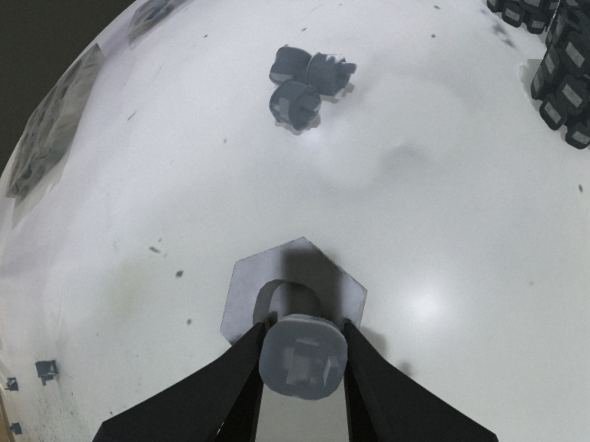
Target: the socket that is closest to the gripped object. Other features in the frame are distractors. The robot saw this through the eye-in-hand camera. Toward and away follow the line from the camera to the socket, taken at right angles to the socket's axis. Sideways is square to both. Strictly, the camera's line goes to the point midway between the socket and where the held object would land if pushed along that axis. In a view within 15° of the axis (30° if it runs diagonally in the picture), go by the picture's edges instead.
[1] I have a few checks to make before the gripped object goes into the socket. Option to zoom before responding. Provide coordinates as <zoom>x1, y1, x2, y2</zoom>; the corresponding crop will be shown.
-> <zoom>220, 190, 470, 440</zoom>
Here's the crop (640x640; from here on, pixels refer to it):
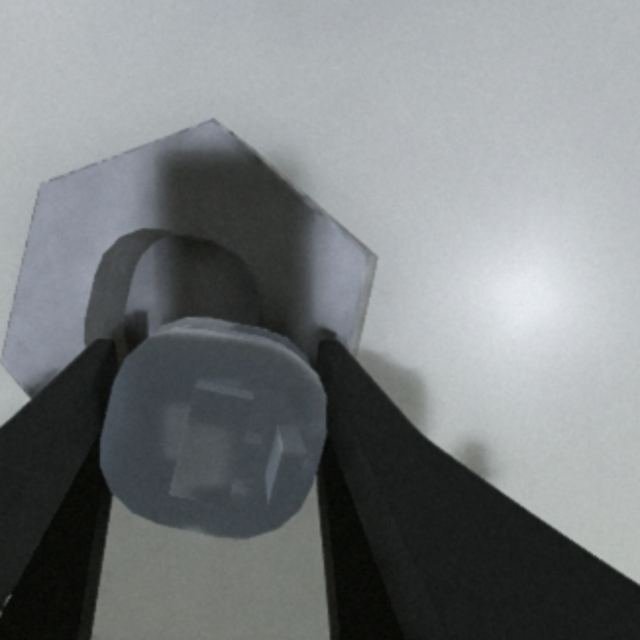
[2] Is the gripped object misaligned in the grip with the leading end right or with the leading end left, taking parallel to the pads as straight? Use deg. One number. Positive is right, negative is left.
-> 1
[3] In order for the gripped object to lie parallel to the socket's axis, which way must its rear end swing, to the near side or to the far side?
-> Far side
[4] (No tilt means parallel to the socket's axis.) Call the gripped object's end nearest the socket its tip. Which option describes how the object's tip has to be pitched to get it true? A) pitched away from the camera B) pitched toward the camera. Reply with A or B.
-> B
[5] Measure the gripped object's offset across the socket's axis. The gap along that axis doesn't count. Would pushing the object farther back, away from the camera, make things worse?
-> No
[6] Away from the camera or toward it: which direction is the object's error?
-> Toward the camera.
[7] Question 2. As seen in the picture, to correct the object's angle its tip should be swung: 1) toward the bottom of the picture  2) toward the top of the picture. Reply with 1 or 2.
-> 1
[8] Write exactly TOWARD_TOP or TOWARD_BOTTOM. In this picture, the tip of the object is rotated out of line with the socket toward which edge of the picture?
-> TOWARD_TOP
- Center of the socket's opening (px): (168, 319)
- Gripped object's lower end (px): (218, 409)
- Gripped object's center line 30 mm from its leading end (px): (209, 458)
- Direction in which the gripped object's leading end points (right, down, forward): [0.07, 0.25, 0.96]
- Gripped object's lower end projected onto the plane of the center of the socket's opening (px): (230, 400)
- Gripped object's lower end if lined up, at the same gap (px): (151, 322)
